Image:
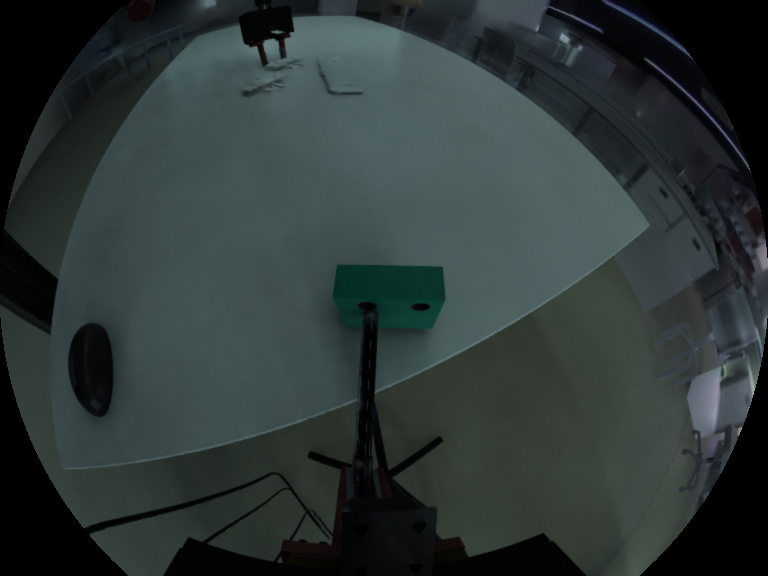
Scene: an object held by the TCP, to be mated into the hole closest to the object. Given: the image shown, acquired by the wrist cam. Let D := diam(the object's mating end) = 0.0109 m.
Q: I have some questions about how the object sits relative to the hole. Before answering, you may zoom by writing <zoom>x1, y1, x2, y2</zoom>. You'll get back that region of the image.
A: <zoom>320, 270, 420, 370</zoom>
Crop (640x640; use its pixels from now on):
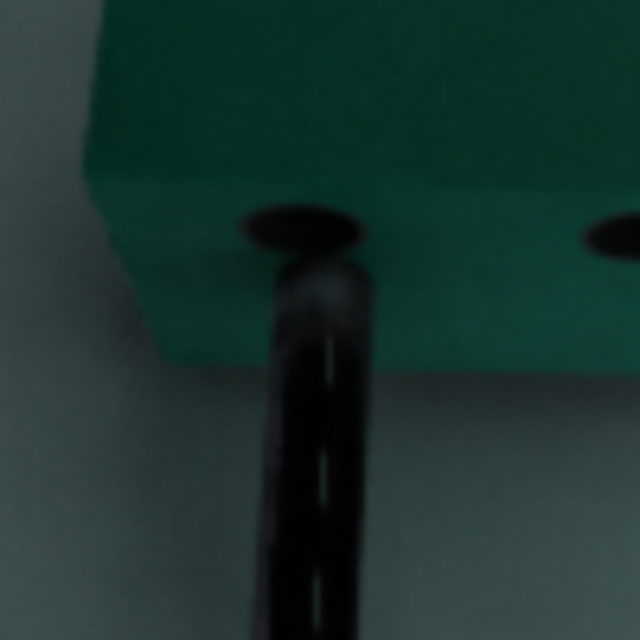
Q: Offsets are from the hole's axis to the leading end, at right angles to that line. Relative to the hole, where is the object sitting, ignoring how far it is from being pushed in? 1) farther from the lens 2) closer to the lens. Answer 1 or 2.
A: 1
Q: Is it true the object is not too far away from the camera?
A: No
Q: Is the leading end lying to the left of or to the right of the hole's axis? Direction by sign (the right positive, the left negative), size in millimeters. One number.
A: +2.7
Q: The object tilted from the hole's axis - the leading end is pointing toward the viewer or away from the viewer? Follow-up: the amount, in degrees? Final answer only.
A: 1° toward
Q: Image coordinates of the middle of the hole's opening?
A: [303, 230]
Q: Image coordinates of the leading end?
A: [326, 269]
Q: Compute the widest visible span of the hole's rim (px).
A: 113
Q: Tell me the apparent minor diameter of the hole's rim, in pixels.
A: 45
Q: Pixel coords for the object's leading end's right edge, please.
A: [375, 273]
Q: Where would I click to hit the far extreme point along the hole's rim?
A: [302, 252]
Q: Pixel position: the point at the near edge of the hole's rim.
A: [304, 207]
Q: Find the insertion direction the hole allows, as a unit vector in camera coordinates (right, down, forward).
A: [0.03, -0.89, 0.46]
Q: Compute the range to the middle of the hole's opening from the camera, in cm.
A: 17.7 cm
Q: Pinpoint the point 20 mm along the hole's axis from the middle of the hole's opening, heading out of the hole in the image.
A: [291, 413]
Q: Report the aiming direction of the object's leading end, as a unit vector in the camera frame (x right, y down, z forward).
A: [0.04, -0.89, 0.45]
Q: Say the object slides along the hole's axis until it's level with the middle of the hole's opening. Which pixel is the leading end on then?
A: [326, 263]
